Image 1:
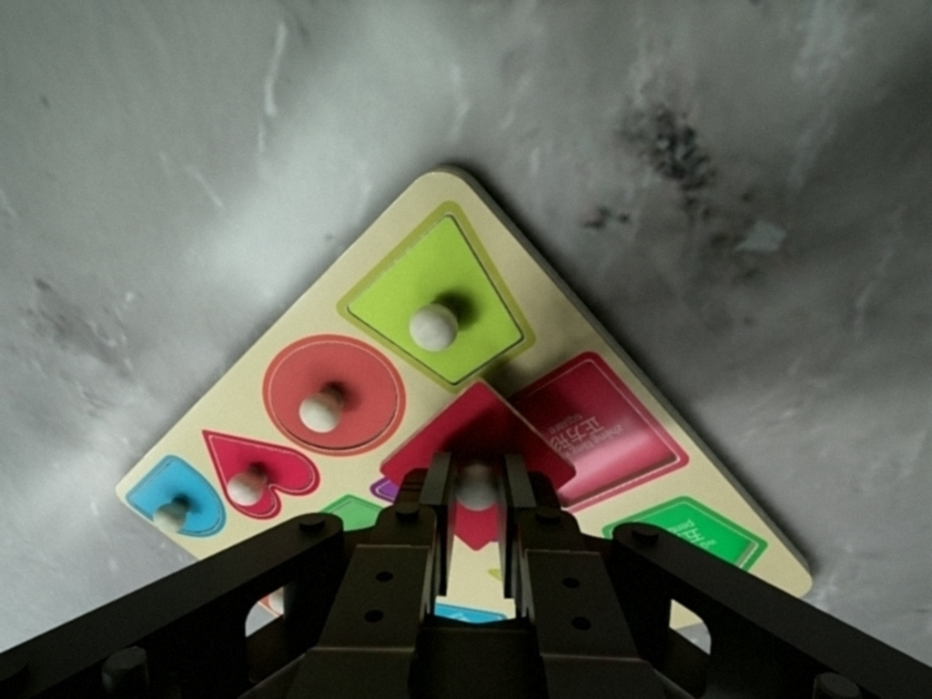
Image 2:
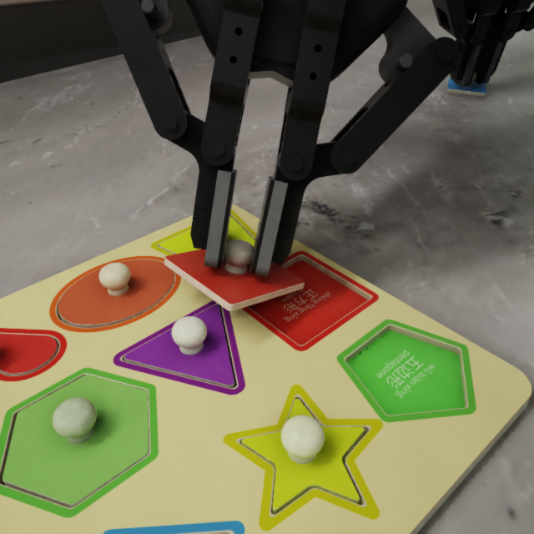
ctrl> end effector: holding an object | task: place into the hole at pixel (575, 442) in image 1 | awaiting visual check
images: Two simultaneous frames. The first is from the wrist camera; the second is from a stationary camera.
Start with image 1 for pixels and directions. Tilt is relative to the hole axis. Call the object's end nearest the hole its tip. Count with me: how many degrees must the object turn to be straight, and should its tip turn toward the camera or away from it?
13 degrees, toward the camera.

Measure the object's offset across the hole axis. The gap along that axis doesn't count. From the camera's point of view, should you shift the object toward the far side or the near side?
The near side

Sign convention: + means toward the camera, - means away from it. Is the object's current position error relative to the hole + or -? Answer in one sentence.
The error is -.

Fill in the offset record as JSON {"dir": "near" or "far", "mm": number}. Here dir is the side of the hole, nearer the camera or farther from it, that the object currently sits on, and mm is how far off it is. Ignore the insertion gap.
{"dir": "far", "mm": 6.2}

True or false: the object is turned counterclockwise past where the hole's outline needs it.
True

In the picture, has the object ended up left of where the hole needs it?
Yes

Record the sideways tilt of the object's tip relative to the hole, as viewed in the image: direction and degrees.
Left, 10°

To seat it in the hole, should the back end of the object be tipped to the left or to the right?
left
